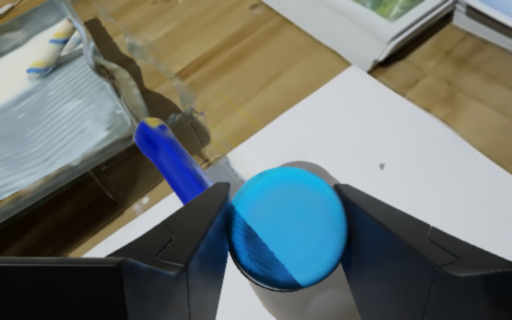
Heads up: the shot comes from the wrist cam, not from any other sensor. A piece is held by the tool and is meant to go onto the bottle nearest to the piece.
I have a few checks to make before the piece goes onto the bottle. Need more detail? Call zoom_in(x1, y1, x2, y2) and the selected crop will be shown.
zoom_in(130, 30, 420, 320)
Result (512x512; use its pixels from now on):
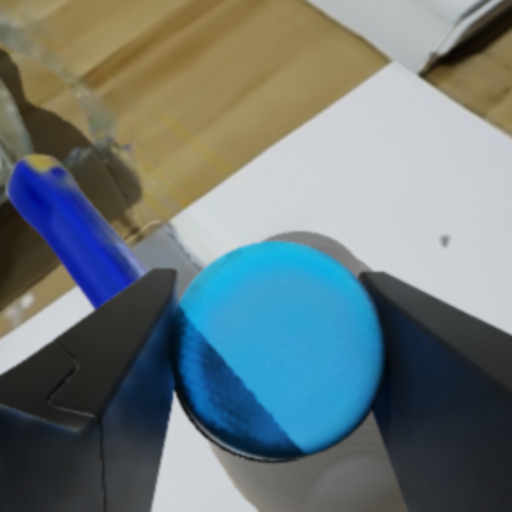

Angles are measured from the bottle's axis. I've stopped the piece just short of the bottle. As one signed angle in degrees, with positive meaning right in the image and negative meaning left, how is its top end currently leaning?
11.2°

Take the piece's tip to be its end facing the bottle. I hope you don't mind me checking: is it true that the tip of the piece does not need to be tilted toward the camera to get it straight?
No

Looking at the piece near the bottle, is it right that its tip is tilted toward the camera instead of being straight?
No

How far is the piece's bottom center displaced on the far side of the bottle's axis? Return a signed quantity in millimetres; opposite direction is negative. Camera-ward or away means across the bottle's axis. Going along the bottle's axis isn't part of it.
-14.6

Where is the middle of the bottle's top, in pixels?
[295, 290]

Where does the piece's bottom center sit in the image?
[267, 359]

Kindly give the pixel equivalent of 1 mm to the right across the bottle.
5.4

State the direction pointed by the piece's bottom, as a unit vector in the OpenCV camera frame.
[-0.05, 0.33, 0.94]

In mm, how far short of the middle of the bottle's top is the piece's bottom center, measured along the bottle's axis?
8.2 mm

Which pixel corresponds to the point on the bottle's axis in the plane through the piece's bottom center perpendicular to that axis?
[290, 269]

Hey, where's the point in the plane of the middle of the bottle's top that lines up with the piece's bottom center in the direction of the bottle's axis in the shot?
[274, 376]
